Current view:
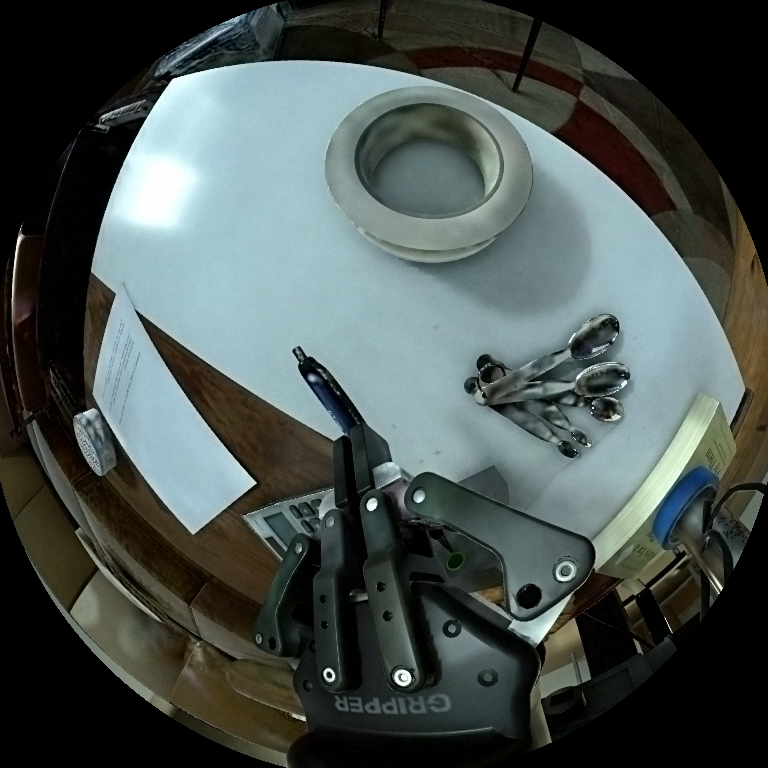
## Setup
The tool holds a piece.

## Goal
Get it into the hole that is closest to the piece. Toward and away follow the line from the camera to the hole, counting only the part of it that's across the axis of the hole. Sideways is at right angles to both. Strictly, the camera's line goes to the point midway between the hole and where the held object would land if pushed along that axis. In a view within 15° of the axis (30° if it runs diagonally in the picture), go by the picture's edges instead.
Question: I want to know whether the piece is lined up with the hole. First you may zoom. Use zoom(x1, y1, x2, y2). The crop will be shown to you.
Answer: zoom(400, 500, 500, 600)
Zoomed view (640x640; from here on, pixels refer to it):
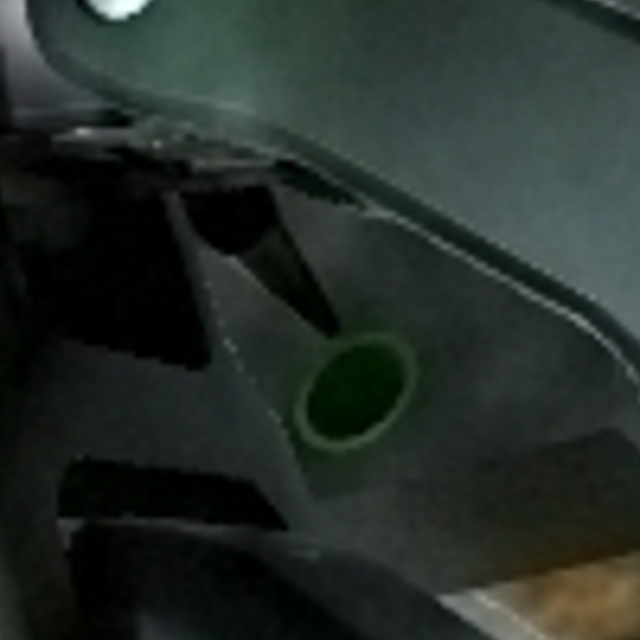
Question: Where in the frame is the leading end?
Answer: (334, 333)
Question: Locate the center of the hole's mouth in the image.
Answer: (355, 390)
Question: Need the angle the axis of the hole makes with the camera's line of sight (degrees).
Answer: 45
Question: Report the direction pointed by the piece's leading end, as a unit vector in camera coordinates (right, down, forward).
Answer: [0.58, 0.81, 0.05]
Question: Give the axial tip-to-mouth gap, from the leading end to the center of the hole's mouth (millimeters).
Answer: 0
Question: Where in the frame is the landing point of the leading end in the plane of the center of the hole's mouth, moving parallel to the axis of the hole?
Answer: (335, 334)
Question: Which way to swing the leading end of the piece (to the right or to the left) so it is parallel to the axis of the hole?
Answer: Right
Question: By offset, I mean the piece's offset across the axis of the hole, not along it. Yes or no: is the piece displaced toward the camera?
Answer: No
